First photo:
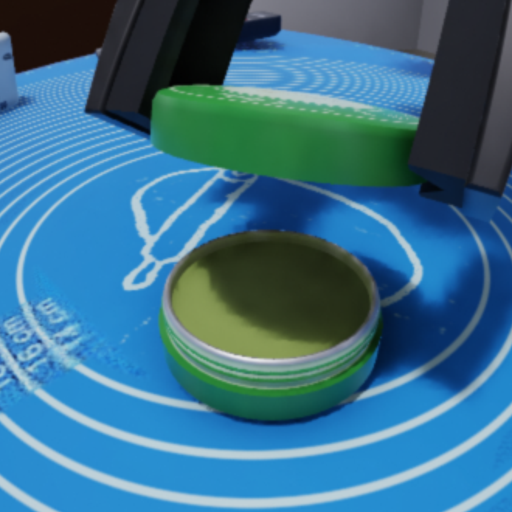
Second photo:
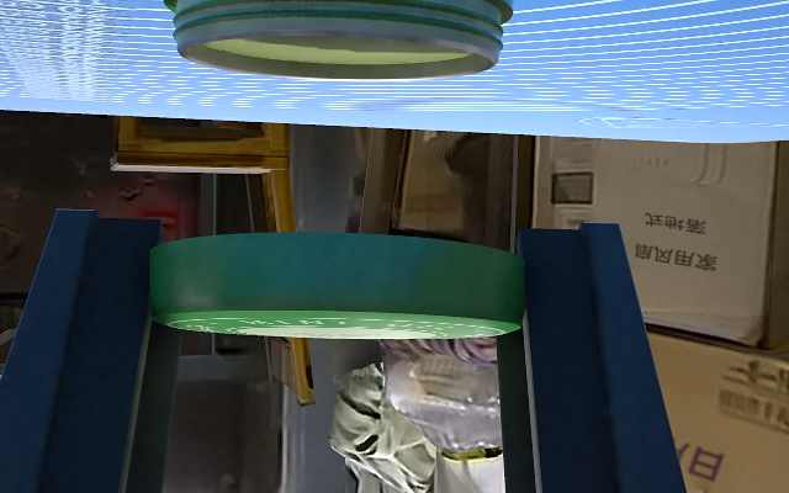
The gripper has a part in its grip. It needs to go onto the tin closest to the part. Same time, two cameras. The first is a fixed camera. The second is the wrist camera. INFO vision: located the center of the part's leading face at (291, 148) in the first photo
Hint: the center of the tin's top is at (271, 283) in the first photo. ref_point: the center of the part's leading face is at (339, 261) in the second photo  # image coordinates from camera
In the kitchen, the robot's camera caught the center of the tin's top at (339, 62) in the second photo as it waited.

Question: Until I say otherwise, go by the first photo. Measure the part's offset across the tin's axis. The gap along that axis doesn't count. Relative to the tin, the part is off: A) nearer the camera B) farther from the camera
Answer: B
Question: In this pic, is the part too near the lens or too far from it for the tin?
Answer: Too far
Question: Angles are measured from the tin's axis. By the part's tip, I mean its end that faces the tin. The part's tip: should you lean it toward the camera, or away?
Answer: away
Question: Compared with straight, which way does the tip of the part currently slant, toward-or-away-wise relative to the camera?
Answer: Toward the camera
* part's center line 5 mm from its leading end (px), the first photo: (295, 119)
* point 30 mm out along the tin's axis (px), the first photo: (276, 129)
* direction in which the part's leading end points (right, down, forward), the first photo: [-0.13, 0.87, 0.48]
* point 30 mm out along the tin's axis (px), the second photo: (335, 294)
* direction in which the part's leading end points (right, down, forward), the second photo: [0.02, -0.99, 0.15]
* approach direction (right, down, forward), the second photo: [0.02, -1.00, -0.06]
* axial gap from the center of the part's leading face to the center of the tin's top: 25.3 mm
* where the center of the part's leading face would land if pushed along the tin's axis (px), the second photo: (343, 57)
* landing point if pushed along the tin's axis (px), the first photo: (285, 272)
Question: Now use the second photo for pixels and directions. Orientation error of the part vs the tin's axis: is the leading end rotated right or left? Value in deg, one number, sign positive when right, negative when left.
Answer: 1
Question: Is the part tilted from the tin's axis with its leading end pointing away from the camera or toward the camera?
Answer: away
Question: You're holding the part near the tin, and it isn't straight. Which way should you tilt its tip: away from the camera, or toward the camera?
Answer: toward
